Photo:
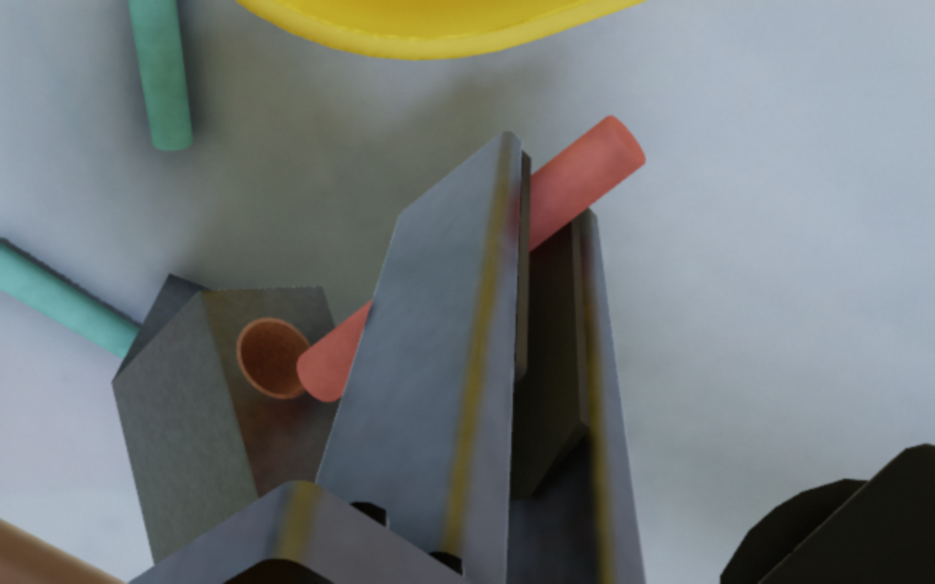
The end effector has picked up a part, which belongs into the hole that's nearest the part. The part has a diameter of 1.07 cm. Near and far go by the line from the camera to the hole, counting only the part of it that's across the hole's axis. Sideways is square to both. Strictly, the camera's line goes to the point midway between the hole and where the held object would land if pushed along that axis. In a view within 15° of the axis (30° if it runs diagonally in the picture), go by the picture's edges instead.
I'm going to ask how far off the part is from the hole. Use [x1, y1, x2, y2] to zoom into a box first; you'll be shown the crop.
[160, 290, 380, 510]
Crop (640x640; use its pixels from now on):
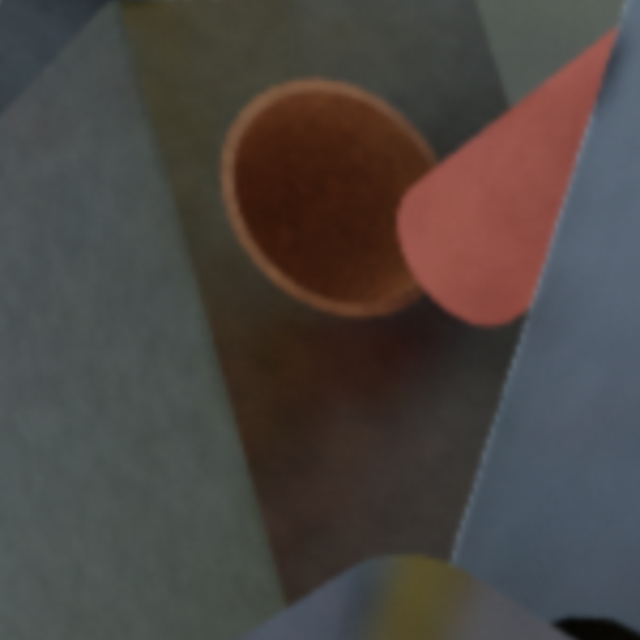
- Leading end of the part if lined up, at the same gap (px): (383, 160)
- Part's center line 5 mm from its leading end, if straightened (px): (500, 225)

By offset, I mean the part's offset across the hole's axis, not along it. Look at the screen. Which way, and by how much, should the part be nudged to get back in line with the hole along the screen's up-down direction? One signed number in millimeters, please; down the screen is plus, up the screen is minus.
-7.8 mm

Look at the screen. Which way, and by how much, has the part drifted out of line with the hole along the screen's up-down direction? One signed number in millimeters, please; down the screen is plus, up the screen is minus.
+7.8 mm
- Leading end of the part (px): (460, 255)

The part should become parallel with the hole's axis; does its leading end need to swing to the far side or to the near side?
Far side
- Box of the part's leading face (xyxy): [393, 183, 524, 328]
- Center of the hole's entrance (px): (341, 195)
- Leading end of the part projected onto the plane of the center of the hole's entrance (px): (416, 287)
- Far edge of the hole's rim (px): (414, 141)
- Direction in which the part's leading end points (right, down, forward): [-0.72, 0.54, 0.44]
